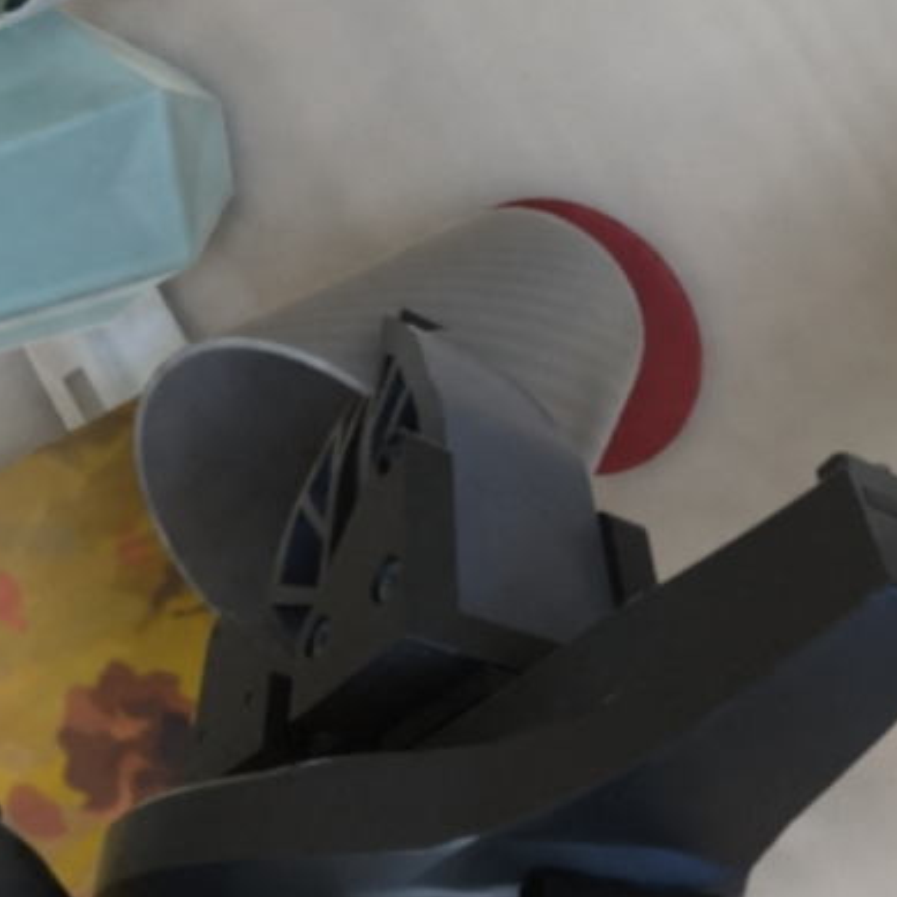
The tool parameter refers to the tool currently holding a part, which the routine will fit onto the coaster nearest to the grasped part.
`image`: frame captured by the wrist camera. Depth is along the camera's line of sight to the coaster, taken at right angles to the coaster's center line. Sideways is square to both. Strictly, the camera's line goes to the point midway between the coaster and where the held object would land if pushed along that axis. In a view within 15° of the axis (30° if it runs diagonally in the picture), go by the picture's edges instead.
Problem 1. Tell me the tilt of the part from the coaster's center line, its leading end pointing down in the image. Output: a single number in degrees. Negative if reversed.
-3
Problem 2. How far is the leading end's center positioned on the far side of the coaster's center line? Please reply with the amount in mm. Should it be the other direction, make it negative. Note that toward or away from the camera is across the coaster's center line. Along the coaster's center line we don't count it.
-16.4
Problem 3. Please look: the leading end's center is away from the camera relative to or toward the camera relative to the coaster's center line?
toward
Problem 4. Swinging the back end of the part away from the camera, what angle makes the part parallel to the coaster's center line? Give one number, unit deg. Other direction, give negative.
0
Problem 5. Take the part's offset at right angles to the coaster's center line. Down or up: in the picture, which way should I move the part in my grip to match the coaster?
down
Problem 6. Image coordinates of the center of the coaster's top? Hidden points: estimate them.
(554, 346)
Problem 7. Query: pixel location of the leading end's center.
(531, 317)
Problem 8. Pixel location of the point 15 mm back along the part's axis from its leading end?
(507, 342)
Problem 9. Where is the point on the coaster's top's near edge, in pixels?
(655, 256)
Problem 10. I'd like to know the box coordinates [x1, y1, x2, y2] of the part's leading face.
[429, 206, 643, 418]
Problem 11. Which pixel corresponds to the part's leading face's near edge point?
(606, 247)
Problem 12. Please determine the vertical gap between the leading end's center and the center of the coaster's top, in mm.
20.7 mm
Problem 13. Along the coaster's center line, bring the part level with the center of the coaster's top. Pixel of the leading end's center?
(565, 288)
